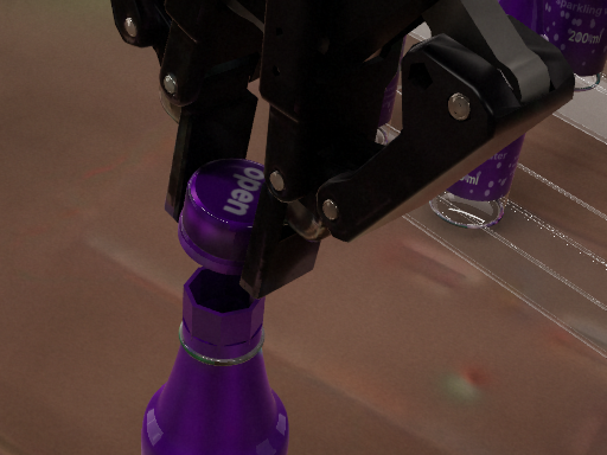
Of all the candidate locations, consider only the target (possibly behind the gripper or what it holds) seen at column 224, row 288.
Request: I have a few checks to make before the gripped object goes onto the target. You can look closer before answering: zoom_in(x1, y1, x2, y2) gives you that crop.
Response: zoom_in(60, 110, 310, 360)
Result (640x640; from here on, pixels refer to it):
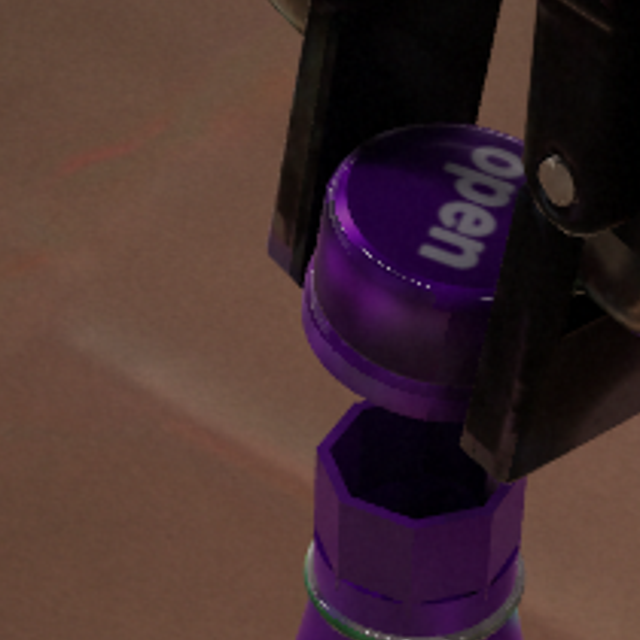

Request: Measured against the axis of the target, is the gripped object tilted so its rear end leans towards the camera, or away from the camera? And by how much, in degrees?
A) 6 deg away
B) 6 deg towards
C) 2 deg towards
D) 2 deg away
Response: B

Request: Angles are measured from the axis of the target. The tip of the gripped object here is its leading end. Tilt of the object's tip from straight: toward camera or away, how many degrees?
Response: Away, 6°

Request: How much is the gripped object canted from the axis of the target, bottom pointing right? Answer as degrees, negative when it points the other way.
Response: -6

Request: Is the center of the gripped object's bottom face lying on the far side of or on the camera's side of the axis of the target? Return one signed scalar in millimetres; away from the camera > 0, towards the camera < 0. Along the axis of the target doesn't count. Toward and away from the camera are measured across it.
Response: -5.3

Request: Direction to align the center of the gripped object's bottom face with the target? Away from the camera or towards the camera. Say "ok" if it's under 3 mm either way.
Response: Away

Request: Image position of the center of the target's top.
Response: [421, 456]

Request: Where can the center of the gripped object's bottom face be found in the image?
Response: [437, 322]

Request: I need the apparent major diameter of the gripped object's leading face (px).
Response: 274 px

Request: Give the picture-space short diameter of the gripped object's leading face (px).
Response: 189 px

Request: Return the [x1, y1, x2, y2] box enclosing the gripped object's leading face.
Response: [300, 228, 571, 422]

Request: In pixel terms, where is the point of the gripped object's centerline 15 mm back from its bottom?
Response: [460, 221]

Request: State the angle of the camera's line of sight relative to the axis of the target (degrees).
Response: 48 deg

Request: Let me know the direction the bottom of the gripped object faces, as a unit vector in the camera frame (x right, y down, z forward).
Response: [-0.21, 0.70, 0.68]

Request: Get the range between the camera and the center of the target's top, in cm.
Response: 29.7 cm

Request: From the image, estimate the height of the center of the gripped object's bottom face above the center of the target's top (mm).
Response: 24.1 mm

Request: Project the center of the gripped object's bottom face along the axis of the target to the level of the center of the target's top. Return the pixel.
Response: [426, 487]

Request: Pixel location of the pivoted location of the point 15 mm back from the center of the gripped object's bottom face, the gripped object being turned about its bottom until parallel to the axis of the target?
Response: [444, 210]

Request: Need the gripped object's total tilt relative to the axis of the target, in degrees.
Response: 9 deg
